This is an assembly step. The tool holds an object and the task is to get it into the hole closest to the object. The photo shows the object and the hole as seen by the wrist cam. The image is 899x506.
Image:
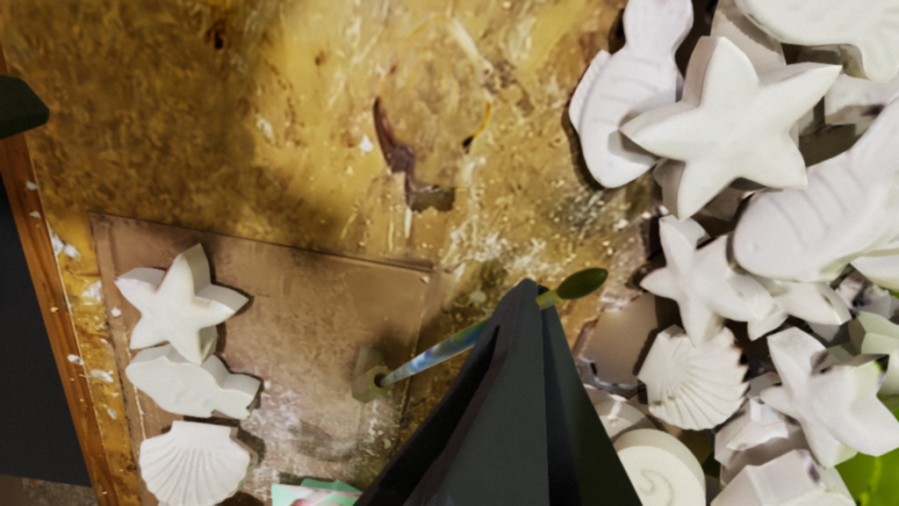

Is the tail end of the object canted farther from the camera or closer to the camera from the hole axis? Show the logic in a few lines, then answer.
If it were straight, the object would be seen about 22° from end-on
It's seen about 16° from end-on
Its tail end leans 22 - 16 = 6° closer to the camera, so its leading end points farther from the camera
Final answer: closer
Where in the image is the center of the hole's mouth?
(380, 380)
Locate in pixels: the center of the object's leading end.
(383, 382)
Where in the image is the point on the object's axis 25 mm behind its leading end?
(395, 376)
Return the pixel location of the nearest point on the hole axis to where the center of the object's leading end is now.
(382, 379)
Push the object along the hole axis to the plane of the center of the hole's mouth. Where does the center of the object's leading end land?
(381, 383)
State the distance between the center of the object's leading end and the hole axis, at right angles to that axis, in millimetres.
1.6
